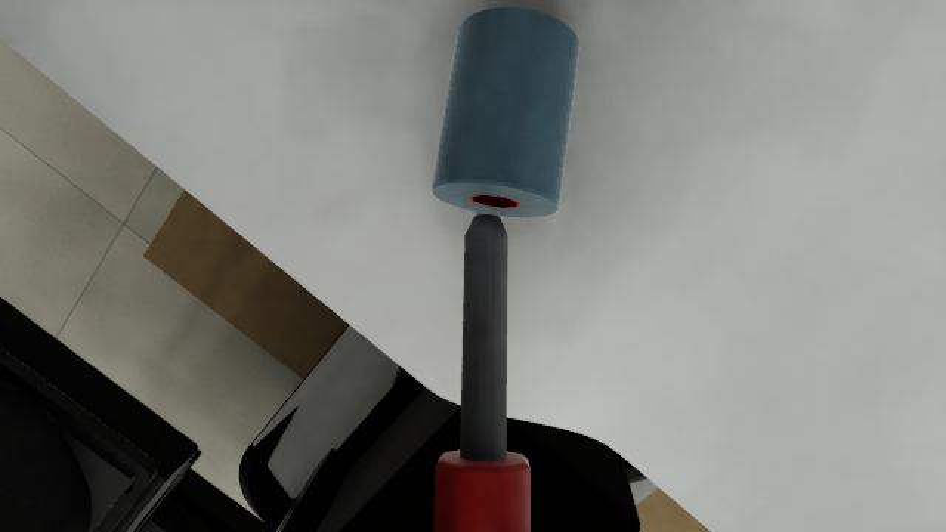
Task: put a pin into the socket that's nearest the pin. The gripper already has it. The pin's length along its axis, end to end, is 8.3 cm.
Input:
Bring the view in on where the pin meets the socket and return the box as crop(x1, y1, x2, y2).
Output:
crop(300, 140, 580, 420)
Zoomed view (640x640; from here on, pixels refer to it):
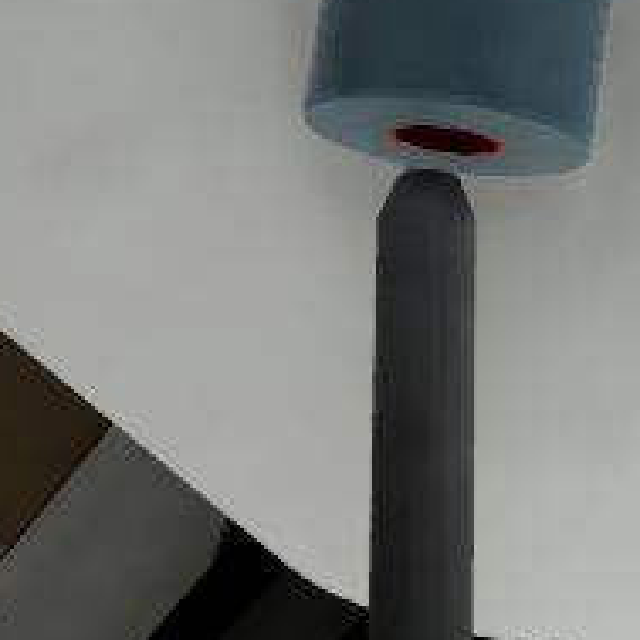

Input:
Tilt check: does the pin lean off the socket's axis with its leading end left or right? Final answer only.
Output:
left

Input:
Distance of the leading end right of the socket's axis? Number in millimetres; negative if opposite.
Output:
-1.1

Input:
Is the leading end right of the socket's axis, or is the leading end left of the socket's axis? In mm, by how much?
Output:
left, 1.1 mm

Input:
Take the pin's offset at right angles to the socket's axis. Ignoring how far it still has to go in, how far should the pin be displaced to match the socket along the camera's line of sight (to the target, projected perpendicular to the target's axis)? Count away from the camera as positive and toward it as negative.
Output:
+3.7 mm

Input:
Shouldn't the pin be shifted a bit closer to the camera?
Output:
No

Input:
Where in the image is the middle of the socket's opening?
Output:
(445, 140)

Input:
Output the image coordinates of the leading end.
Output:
(427, 176)

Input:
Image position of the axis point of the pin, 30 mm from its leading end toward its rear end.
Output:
(422, 547)

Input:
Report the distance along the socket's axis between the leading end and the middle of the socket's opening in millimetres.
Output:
4.1 mm

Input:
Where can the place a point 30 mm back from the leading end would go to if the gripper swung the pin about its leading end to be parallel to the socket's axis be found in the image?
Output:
(373, 541)

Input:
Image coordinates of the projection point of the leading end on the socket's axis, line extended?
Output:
(438, 186)
